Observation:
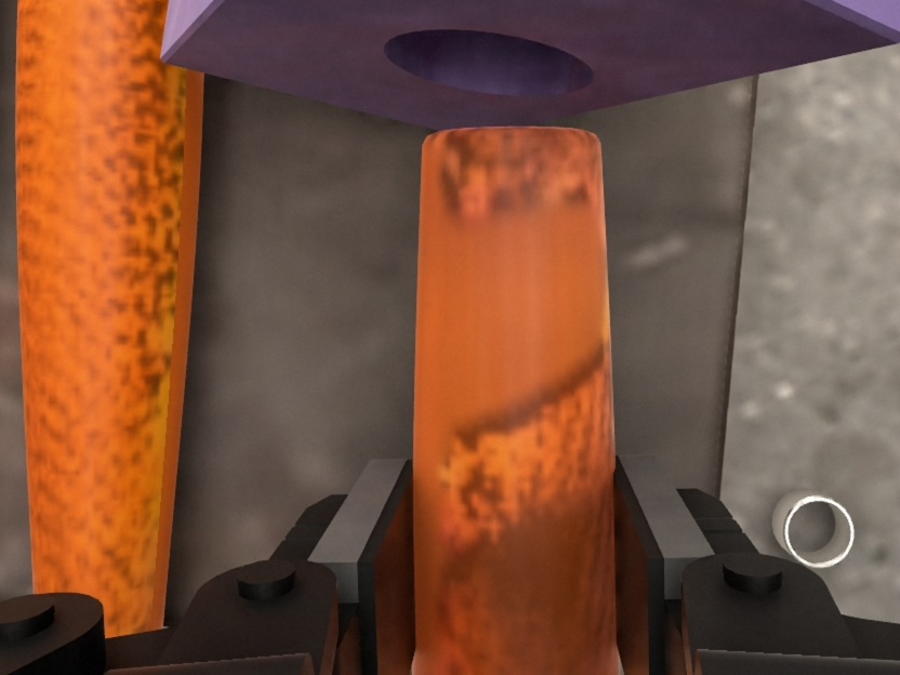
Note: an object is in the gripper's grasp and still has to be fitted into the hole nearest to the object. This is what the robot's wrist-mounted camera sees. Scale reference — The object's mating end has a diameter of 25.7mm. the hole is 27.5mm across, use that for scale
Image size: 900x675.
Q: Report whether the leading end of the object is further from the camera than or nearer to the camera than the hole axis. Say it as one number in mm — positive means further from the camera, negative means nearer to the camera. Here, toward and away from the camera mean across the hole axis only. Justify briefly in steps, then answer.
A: Leading end at [511, 132], hole at [488, 66]
Gap along the axis ≈ 8.8 mm
Pushed straight in, it lands at [519, 64]
Its miss has a component of 6.0 px nearer to the camera
Scale that way ≈ 2.22 px/mm
Offset = 6.0 / 2.22 = 2.7 mm
Answer: -2.7
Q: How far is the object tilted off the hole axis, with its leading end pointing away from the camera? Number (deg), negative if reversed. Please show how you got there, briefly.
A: If it were straight, the object would be seen about 78° from end-on
It's seen about 86° from end-on
Its rear end leans 86 - 78 = 8° further from the camera, so its leading end points nearer to the camera
Answer: -8
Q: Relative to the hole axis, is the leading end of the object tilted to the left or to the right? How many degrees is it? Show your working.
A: Leading end at [511, 132]
50 mm back along its center line: [514, 514]
If it were straight, that would be at [460, 528]
The difference has a component of 54.0 px to the right
At about 7.81 px/mm, that's 54.0 / 7.81 = 6.9 mm
Its rear end leans asin(6.9 / 50) = 8° that way, so its leading end points to the left
Answer: Left, 8 deg
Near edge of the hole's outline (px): [491, 32]
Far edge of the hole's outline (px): [487, 93]
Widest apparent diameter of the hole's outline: 212 px
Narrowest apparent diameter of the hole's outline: 60 px
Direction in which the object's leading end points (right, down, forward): [-0.01, -1.00, -0.08]
